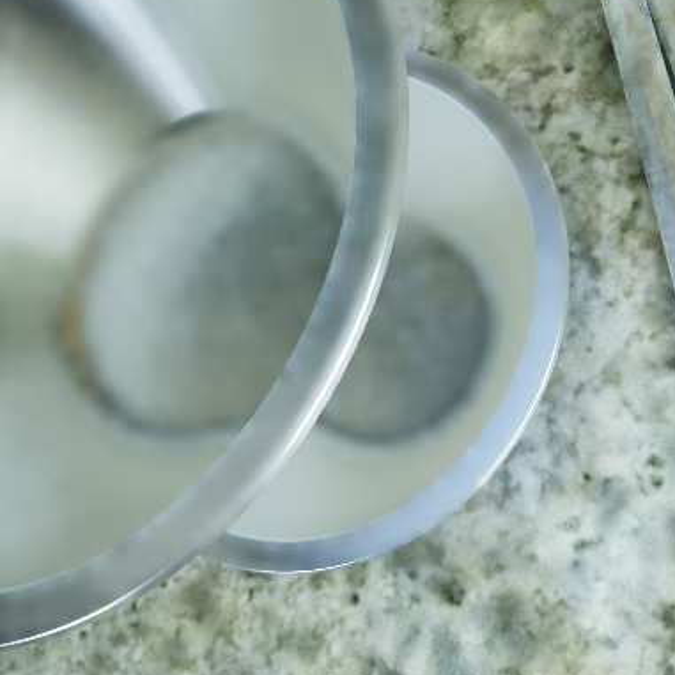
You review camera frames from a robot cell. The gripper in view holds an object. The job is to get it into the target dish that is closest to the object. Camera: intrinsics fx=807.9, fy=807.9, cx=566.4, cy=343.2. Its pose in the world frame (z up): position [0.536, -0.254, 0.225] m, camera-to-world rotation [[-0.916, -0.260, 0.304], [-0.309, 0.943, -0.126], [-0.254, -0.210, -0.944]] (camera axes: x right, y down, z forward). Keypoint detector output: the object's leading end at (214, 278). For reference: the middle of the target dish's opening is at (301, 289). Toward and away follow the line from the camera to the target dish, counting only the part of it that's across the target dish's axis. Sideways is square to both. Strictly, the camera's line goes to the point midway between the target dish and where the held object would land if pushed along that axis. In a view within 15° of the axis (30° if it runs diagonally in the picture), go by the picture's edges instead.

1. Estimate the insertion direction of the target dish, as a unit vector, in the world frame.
[0.00, 0.00, -1.00]
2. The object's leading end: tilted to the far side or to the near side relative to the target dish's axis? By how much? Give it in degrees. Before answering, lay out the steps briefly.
If it were straight, the object would be seen about 42° from end-on
It's seen about 43° from end-on
Its back end leans 43 - 42 = 1° to the far side, so its leading end points to the near side
Answer: 1° to the near side
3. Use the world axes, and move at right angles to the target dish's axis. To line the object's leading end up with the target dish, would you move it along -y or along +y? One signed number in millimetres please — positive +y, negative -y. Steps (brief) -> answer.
Move toward the bottom of the picture ≈ -6.1 mm, along [0.12, 0.99, 0.00]
Move to the far side ≈ 2.3 mm, along [0.99, -0.12, 0.00]
y: -6.1 × 0.99 + 2.3 × -0.12 = -6.3 mm
Answer: -6.3
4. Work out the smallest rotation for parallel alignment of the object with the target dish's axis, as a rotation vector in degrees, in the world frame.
[0, -2, 0]
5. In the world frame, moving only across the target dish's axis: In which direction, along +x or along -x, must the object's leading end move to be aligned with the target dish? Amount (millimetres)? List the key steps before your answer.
Move toward the bottom of the picture ≈ -6.1 mm, along [0.12, 0.99, 0.00]
Move to the far side ≈ 2.3 mm, along [0.99, -0.12, 0.00]
x: -6.1 × 0.12 + 2.3 × 0.99 = 1.5 mm
Answer: 1.5 mm +x
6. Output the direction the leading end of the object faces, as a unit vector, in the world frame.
[-0.03, 0.00, -1.00]
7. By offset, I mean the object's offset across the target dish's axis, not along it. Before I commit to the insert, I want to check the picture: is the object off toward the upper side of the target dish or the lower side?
It's off toward the lower side in the picture.
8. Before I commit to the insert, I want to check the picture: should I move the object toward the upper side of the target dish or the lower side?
Move it toward the upper side in the picture.
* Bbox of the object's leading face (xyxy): [76, 120, 365, 449]
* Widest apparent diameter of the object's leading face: 345 px
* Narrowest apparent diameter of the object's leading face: 270 px
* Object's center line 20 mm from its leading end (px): (143, 248)
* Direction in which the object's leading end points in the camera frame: [0.28, 0.21, 0.94]
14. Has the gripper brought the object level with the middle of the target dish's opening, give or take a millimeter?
No
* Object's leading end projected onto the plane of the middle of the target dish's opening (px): (298, 314)
